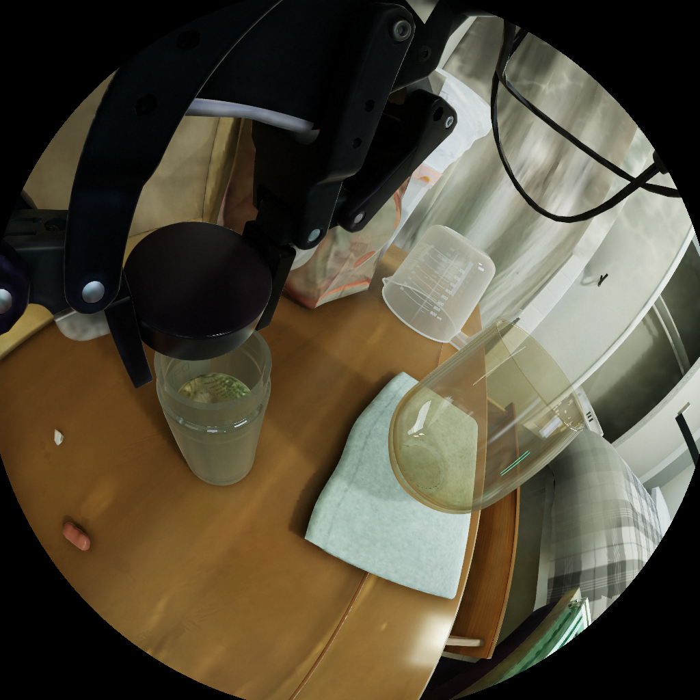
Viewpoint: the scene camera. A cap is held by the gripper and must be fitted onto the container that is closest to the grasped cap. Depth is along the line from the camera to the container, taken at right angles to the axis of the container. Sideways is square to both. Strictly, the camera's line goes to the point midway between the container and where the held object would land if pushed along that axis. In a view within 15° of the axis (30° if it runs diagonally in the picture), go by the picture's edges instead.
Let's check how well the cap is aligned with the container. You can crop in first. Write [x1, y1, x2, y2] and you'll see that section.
[60, 190, 360, 490]
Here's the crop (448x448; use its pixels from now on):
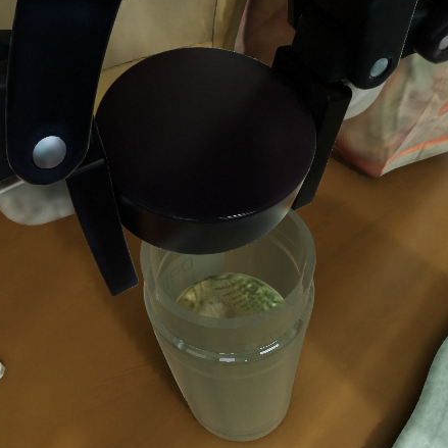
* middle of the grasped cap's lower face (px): (201, 157)
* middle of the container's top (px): (228, 246)
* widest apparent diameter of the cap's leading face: 201 px
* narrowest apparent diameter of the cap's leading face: 169 px
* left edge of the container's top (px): (139, 250)
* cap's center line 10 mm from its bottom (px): (206, 123)
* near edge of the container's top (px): (237, 328)
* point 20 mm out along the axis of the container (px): (230, 169)
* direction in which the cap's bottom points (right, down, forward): [-0.55, 0.46, 0.70]
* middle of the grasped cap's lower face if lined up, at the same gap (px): (228, 199)
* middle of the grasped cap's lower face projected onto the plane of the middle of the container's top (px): (201, 204)
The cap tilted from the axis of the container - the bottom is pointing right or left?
left
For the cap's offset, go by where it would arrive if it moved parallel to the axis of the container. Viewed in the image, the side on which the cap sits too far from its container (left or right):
Left
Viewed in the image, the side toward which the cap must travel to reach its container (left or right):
Right
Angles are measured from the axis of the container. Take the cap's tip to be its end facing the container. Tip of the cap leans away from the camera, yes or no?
Yes
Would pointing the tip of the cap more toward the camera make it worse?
No
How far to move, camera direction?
13 mm toward the camera.
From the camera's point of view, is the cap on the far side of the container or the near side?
The far side
